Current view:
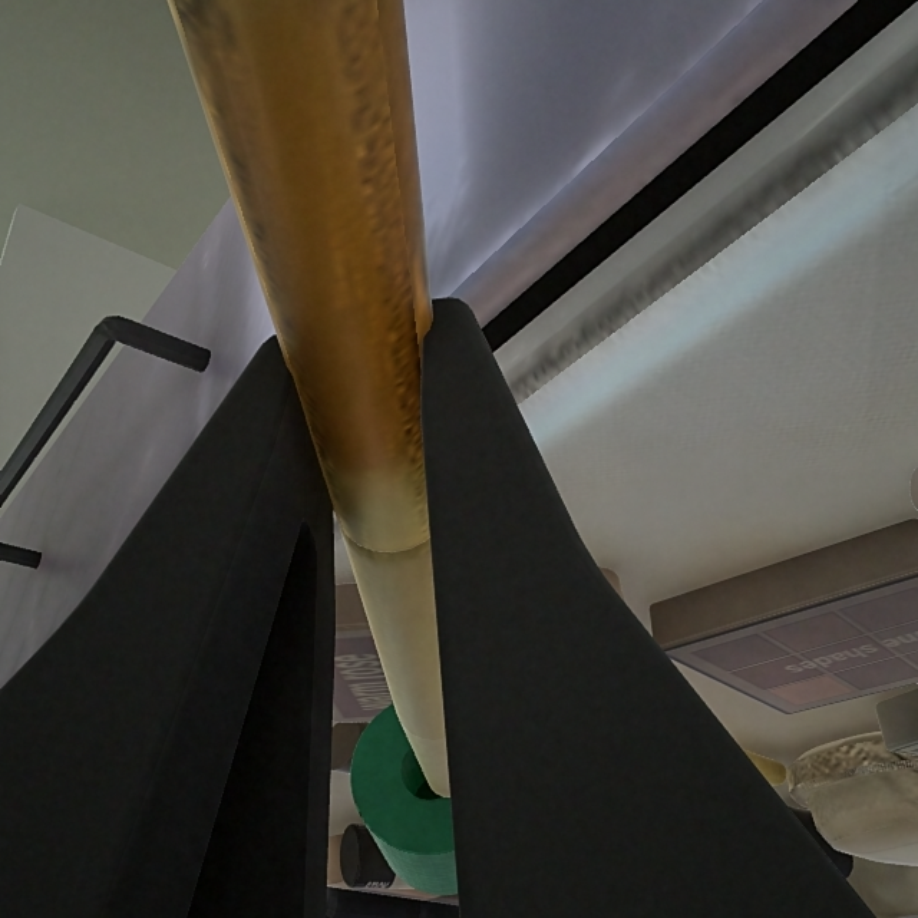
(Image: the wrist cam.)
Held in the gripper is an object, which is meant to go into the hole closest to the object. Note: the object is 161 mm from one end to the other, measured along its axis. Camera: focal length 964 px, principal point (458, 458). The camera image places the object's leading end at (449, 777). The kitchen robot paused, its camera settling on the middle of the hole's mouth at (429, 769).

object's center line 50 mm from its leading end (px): (415, 643)
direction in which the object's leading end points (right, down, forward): [0.07, 0.59, 0.81]
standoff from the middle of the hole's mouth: 18.2 mm
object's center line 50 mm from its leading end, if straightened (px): (425, 665)
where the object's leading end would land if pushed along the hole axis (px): (455, 804)

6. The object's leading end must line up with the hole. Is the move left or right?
left

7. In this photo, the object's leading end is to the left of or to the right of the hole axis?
right

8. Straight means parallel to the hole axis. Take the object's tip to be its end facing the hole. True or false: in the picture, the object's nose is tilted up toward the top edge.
False

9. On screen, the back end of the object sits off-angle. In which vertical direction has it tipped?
Up

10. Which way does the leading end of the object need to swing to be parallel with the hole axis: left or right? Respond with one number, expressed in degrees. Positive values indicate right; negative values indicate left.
-1.4

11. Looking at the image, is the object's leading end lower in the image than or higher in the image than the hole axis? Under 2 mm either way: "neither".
lower

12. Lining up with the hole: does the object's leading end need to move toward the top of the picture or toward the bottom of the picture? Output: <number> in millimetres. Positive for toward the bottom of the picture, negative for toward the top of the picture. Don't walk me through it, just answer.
-6.1
